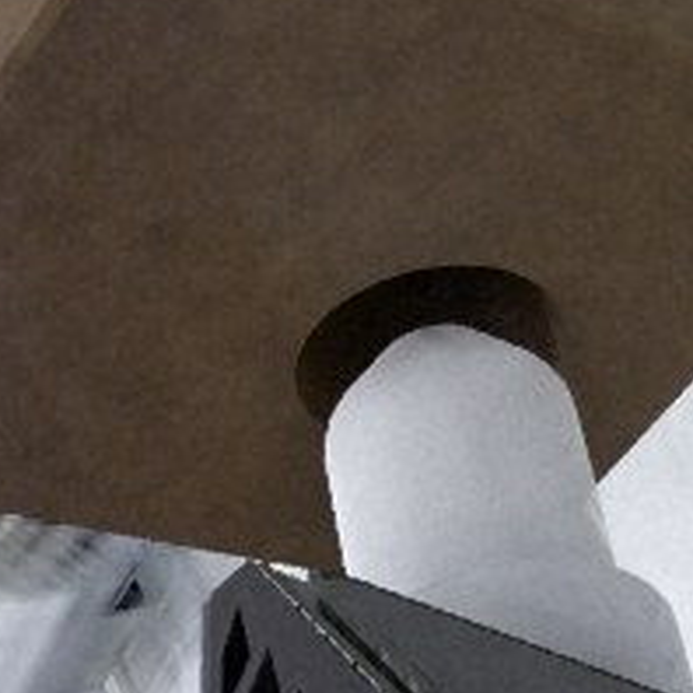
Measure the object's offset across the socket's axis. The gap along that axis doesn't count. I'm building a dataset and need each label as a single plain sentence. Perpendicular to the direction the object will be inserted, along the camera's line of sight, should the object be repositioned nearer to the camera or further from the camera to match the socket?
It should be repositioned further from the camera.

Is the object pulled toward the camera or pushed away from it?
pulled

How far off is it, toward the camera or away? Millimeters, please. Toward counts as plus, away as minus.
+6.6 mm
